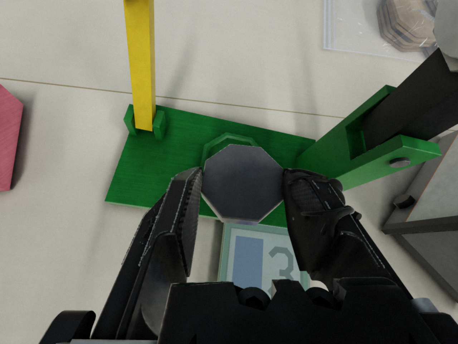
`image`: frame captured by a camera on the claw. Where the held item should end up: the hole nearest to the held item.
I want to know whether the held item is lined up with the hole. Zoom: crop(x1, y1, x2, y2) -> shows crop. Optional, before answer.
crop(160, 80, 370, 290)
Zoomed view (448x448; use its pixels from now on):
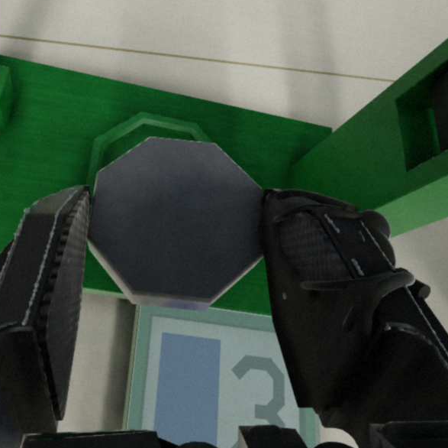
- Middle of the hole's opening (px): [162, 179]
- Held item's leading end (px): [173, 228]
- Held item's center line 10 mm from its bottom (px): [177, 213]
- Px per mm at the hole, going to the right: 2.7
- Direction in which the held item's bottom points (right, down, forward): [-0.04, 0.44, 0.90]
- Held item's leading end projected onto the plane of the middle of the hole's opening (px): [151, 252]

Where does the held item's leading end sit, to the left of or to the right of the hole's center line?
Left

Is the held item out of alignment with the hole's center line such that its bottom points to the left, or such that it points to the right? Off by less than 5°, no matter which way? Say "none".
Right

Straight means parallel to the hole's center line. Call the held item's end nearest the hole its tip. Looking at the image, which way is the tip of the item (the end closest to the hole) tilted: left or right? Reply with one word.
right

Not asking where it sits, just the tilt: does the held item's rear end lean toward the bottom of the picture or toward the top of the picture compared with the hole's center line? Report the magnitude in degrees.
Up, 4°

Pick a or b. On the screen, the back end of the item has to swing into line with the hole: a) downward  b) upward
a

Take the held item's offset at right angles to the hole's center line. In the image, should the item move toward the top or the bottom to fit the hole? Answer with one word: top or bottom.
top

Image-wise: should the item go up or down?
Up
